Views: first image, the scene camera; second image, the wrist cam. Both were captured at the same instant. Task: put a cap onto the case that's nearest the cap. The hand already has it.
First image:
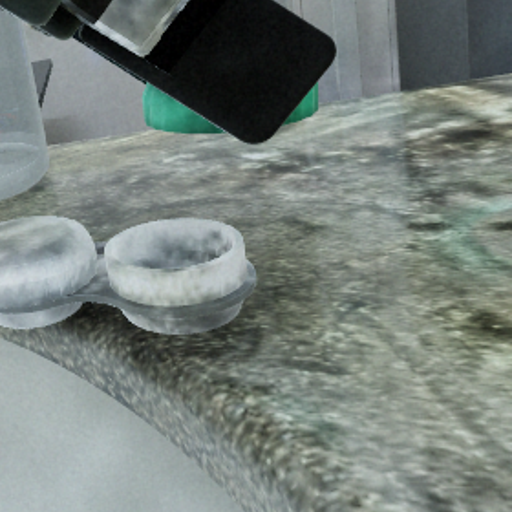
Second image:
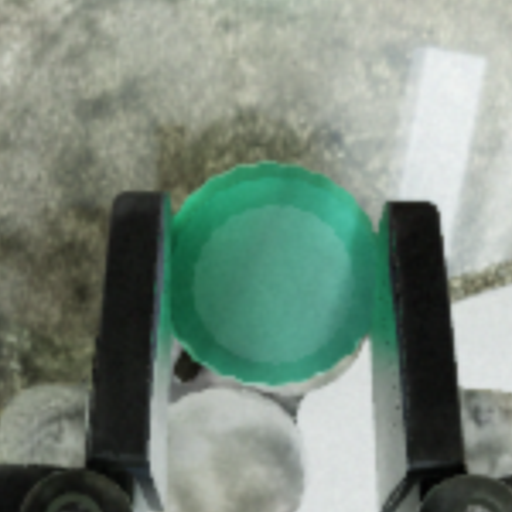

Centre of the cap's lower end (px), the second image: [269, 270]
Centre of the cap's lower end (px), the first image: [227, 115]
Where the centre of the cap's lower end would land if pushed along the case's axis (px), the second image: [261, 236]

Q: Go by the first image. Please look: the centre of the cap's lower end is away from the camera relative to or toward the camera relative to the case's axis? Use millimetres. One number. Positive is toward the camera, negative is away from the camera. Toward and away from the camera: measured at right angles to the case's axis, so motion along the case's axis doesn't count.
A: -9

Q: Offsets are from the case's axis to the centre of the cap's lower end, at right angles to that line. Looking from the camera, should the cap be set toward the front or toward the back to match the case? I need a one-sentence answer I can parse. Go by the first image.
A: It should be set toward the front.
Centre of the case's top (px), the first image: [170, 242]
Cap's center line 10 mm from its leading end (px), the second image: [273, 285]

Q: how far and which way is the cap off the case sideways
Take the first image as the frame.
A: 14 mm right

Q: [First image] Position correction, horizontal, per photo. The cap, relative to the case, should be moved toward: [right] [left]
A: Left
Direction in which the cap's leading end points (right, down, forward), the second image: [0.00, -0.14, 0.99]
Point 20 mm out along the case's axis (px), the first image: [156, 149]
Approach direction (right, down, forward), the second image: [-0.01, -0.20, 0.98]
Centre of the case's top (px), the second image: [292, 323]

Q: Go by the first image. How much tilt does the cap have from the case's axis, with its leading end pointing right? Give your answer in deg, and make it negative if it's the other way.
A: -3
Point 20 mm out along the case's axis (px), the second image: [303, 363]
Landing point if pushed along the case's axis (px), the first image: [240, 220]
